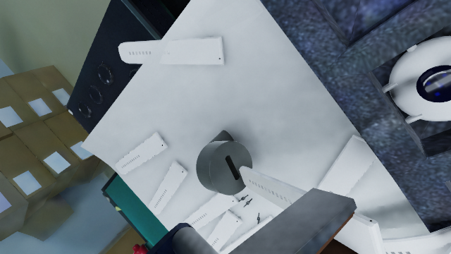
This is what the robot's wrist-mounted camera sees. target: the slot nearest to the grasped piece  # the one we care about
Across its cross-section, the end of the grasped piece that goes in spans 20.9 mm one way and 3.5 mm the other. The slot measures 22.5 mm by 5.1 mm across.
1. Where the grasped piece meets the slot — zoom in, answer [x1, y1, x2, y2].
[180, 114, 320, 254]
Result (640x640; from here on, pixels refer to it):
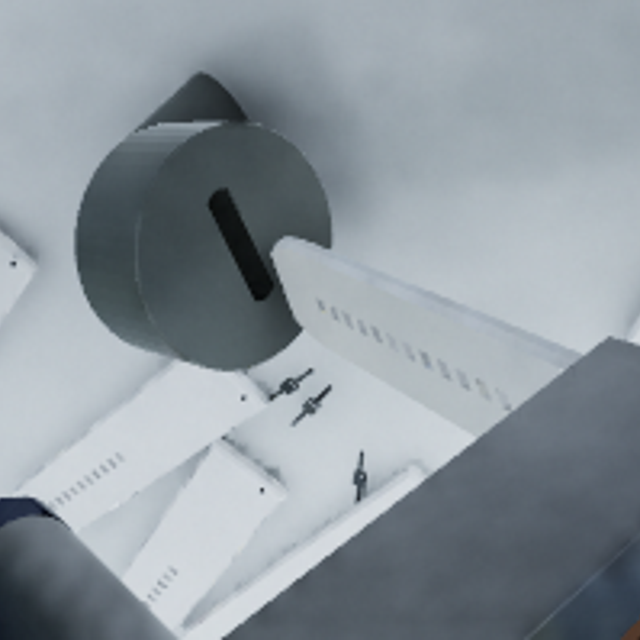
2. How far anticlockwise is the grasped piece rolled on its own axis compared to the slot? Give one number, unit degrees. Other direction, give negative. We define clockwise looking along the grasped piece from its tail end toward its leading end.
-5
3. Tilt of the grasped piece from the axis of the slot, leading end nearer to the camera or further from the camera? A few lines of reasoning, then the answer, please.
Leading end at (285, 278)
50 mm back along its center line: (442, 360)
If it were straight, that would be at (500, 314)
The difference has a component of 45.3 px nearer to the camera
At about 4.78 px/mm, that's 45.3 / 4.78 = 9.5 mm
Its tail end leans asin(9.5 / 50) = 11° that way, so its leading end points further from the camera
So: further
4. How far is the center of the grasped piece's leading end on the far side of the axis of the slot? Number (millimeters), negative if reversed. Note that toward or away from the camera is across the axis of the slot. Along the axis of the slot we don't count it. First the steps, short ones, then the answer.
Leading end at (285, 278), slot at (241, 245)
Gap along the axis ≈ 1.8 mm
Pushed straight in, it lands at (278, 277)
Its miss has a component of 41.7 px further from the camera
Scale that way ≈ 4.37 px/mm
Offset = 41.7 / 4.37 = 9.5 mm
So: 9.5
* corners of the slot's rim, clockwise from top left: (204, 199), (225, 184), (276, 289), (256, 306)
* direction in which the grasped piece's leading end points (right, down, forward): [-0.38, -0.05, 0.92]
